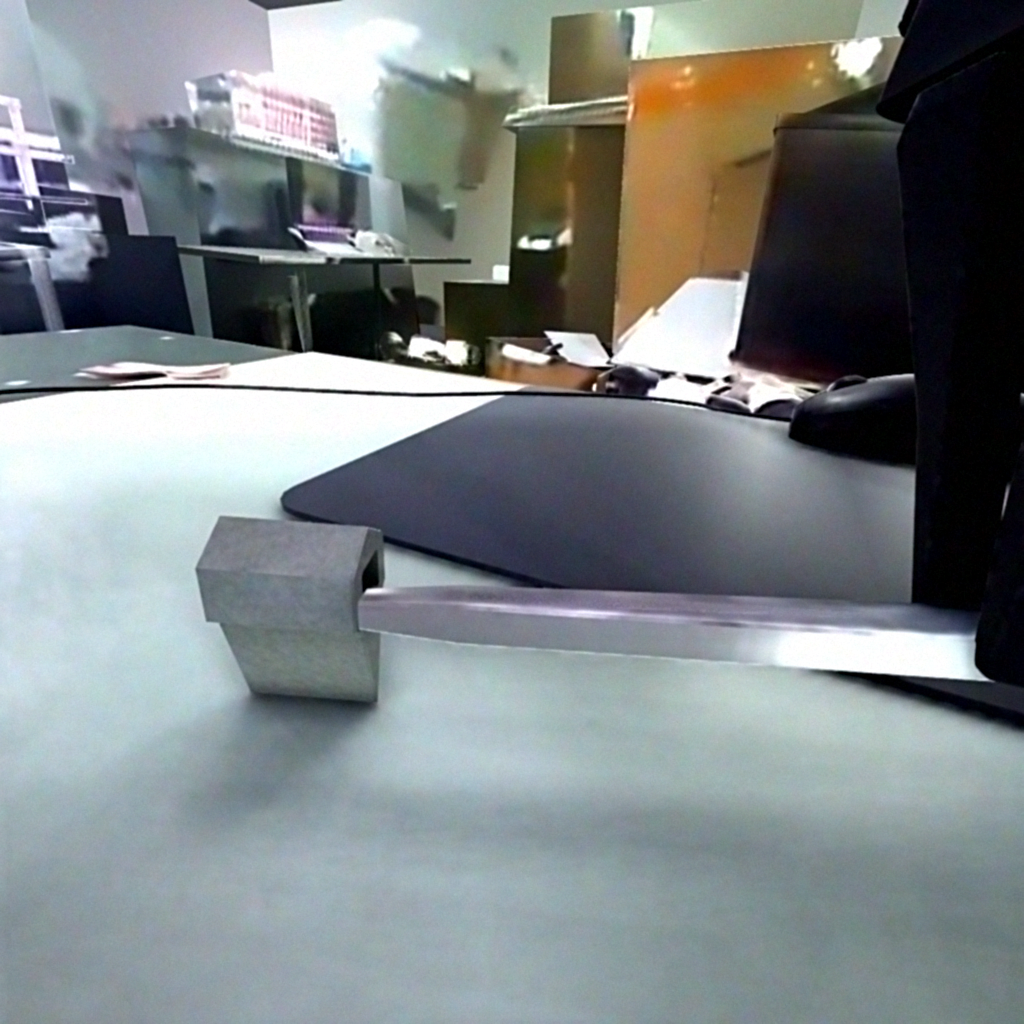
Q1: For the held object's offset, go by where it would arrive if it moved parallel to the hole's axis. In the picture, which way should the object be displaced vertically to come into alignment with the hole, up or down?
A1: Up
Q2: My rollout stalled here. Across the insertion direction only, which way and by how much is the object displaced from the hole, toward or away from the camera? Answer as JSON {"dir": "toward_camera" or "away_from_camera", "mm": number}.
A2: {"dir": "toward_camera", "mm": 6}
